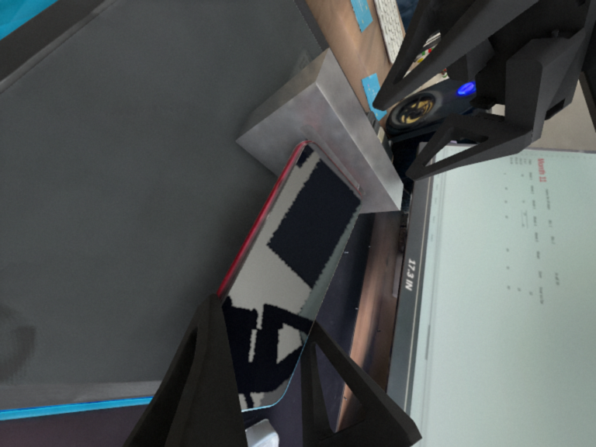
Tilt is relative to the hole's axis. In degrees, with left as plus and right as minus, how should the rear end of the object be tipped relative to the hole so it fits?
-8°

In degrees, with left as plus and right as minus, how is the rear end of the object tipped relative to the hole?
+8°

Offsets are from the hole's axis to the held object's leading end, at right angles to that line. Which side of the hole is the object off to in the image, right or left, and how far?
Right, 1 mm

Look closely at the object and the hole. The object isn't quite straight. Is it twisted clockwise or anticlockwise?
anticlockwise

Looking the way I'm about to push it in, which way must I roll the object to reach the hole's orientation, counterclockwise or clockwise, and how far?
Clockwise, 2°.

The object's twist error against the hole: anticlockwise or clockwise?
The twist error is anticlockwise.

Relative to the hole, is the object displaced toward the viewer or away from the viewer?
Away from the viewer

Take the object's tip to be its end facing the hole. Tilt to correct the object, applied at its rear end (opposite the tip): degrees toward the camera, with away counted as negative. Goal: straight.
8°

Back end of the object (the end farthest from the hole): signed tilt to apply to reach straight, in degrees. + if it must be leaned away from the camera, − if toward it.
-8°
